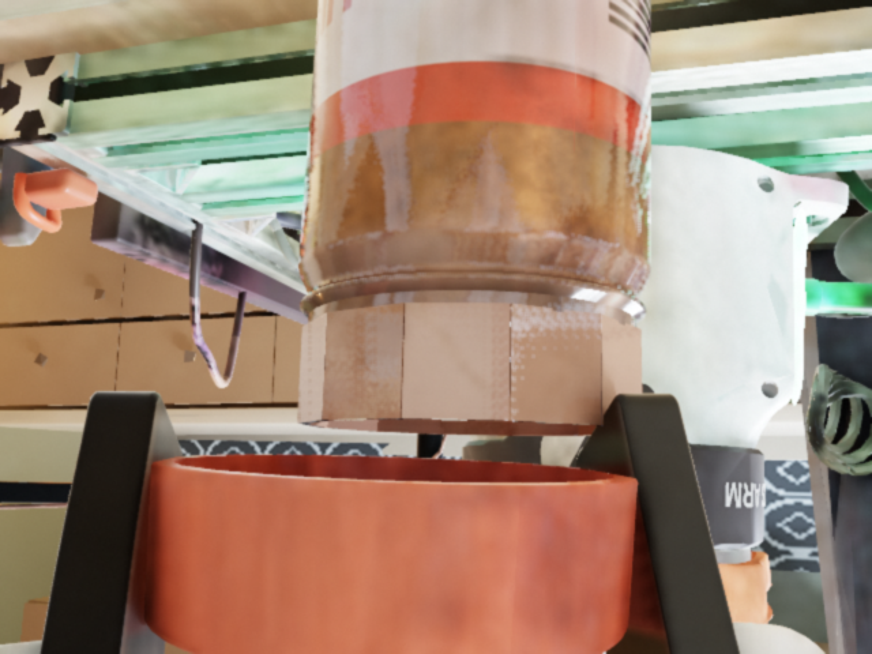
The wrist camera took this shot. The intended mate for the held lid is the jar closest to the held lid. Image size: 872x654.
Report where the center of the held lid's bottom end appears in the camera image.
[396, 465]
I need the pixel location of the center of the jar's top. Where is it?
[468, 428]
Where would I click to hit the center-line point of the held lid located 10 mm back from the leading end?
[393, 549]
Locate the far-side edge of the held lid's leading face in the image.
[405, 455]
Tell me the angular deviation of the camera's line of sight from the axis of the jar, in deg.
87.5
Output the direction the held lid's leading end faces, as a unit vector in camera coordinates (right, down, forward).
[0.04, -0.99, 0.11]
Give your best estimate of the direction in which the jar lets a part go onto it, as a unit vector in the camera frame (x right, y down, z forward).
[0.03, -0.99, 0.17]
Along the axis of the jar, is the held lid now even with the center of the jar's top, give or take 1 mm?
No
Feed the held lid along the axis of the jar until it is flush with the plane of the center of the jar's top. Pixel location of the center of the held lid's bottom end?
[398, 418]
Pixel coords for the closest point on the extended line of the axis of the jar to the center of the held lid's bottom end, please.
[468, 466]
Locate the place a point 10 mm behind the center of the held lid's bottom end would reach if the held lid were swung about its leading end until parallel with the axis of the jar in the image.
[393, 550]
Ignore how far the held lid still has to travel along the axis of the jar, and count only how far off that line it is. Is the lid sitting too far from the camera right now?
No
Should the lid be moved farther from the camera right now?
Yes
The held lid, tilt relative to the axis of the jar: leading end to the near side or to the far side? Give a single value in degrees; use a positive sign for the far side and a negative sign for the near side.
-3.0
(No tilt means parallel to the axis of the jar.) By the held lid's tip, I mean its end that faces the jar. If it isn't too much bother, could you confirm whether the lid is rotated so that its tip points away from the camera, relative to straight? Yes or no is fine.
No
